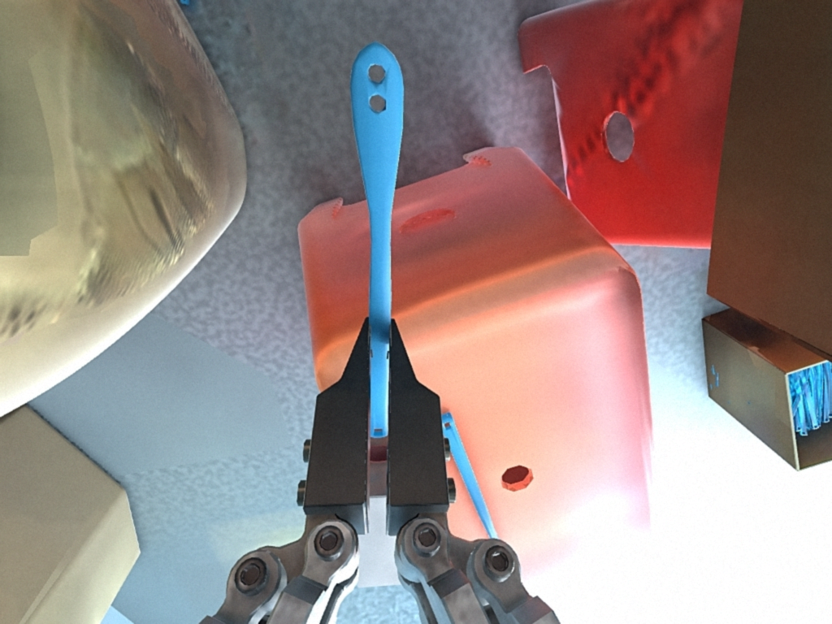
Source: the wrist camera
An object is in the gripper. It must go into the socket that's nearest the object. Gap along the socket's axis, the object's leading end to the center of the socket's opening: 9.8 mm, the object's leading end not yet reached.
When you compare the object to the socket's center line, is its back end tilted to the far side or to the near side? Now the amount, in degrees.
near side, 20°
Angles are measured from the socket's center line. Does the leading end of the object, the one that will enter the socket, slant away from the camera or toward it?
away
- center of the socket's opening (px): (378, 453)
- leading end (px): (378, 432)
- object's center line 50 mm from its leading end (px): (378, 354)
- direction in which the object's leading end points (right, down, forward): [-0.07, 0.74, 0.67]
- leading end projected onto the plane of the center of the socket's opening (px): (378, 450)
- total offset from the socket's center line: 0.19 cm
